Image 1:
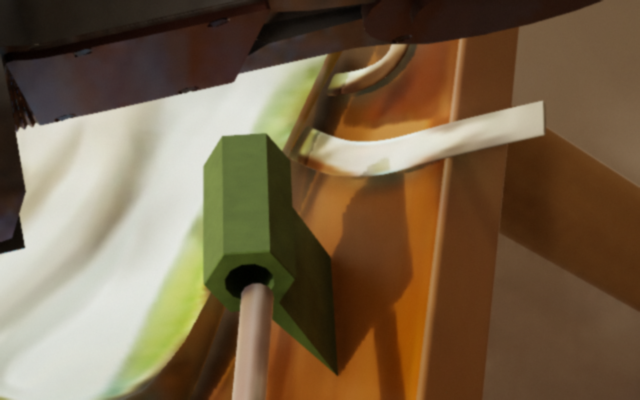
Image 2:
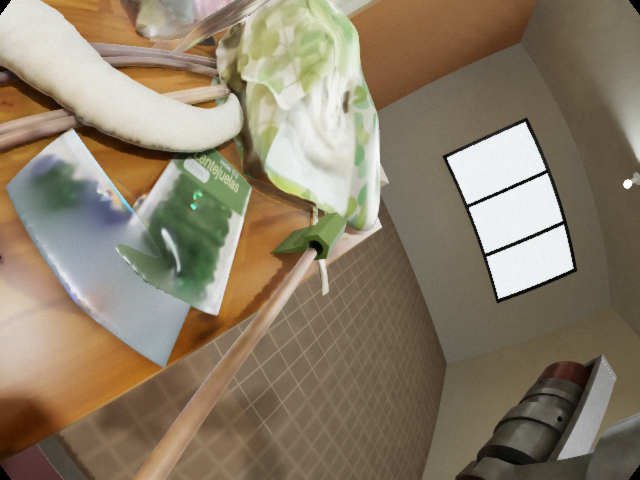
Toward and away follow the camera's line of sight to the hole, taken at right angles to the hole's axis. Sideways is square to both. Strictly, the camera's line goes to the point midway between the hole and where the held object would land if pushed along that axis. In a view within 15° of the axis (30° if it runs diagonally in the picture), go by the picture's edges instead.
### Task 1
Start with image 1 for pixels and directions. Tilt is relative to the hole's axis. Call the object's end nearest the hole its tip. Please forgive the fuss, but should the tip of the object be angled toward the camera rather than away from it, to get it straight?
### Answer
Yes

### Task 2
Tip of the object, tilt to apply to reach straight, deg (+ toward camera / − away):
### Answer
4°

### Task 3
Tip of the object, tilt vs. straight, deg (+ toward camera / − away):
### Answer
-4°

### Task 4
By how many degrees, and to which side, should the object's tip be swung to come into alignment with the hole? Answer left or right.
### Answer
4 degrees, left

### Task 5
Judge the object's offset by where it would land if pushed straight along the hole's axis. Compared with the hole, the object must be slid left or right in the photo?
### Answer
Left

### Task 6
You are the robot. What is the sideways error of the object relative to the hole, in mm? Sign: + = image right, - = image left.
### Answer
+2 mm

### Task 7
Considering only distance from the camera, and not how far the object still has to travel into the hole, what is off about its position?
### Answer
It is too far from the camera

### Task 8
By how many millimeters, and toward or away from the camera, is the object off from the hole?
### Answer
1 mm away from the camera.
